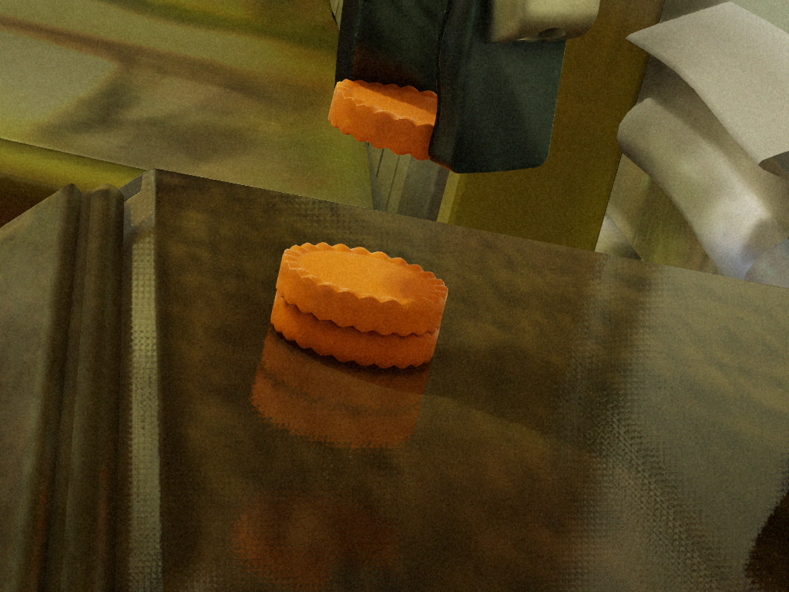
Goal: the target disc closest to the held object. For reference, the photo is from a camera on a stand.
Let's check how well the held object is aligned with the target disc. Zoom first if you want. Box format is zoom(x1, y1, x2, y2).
zoom(260, 80, 580, 400)
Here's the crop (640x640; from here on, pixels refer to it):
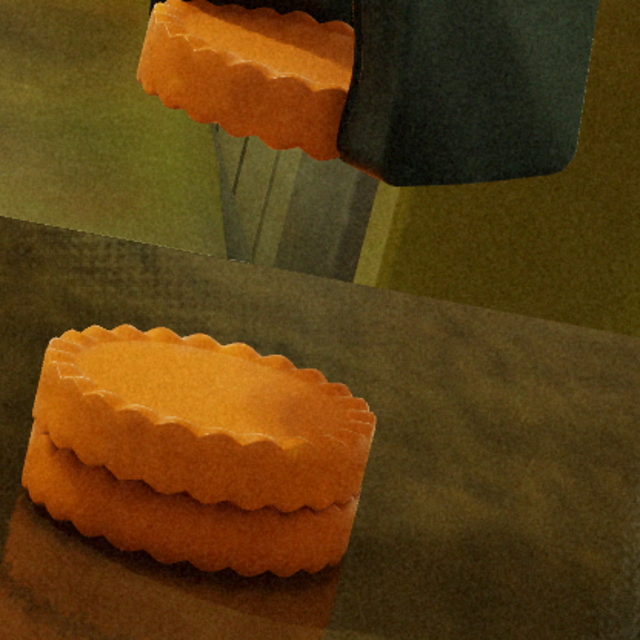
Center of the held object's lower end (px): (300, 118)
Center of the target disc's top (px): (212, 381)
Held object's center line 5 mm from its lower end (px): (313, 67)
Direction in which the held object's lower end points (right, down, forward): [-0.24, 0.93, 0.28]
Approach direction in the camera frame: [-0.22, 0.93, 0.28]
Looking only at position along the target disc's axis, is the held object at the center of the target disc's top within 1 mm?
No
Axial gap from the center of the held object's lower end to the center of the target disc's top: 25 mm
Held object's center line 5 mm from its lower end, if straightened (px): (312, 67)
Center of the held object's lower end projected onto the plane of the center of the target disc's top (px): (241, 370)
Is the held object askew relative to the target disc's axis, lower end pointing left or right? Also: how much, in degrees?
Left, 1 deg
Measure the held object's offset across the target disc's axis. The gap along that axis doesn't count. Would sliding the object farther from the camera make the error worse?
Yes
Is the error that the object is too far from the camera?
Yes
